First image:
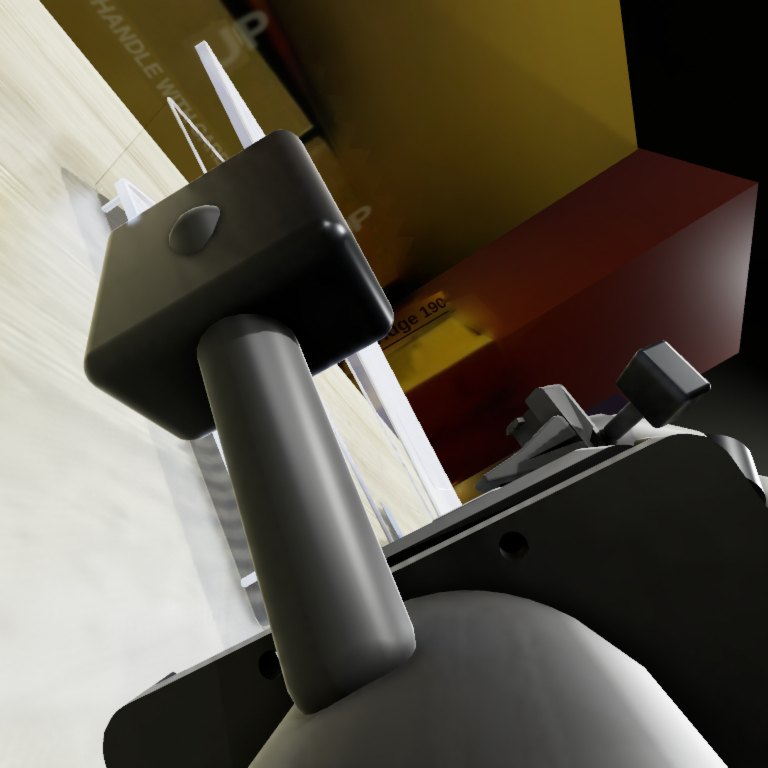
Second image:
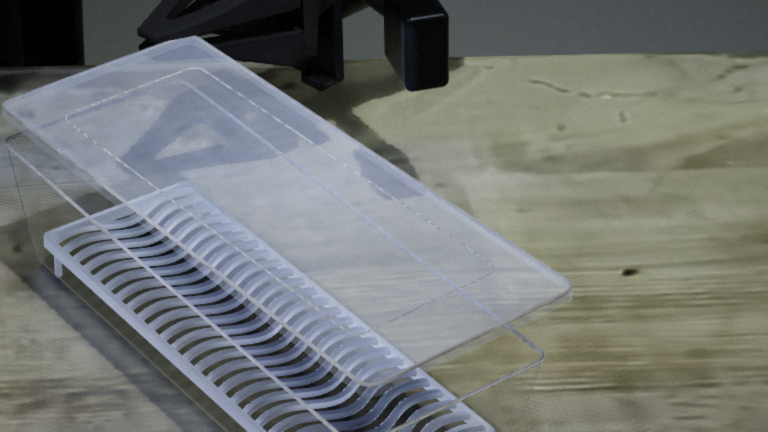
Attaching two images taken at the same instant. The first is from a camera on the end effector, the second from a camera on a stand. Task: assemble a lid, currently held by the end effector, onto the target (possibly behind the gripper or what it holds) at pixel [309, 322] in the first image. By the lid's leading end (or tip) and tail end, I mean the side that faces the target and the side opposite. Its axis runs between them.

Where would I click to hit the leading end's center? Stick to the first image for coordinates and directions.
(335, 300)
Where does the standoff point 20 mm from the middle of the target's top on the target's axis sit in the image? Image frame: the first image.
(339, 302)
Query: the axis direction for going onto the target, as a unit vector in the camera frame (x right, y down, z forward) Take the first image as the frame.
[-0.85, 0.52, 0.11]
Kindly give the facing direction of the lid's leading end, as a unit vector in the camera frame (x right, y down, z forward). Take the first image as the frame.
[-0.87, 0.48, 0.09]
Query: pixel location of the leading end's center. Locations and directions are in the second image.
(269, 200)
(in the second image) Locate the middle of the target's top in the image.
(258, 241)
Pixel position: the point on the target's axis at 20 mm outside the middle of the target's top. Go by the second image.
(259, 204)
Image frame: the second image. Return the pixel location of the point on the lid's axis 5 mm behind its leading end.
(268, 190)
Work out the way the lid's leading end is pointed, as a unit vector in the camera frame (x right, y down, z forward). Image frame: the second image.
[0.01, 0.84, 0.55]
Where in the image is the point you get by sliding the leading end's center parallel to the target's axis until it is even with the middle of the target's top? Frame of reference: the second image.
(268, 235)
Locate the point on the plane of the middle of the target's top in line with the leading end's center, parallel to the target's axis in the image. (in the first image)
(305, 320)
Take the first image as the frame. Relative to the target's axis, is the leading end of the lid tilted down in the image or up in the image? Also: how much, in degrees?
3.2 deg up
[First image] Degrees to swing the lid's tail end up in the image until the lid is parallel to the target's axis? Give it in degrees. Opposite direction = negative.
3.2
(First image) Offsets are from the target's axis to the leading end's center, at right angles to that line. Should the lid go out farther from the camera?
Yes
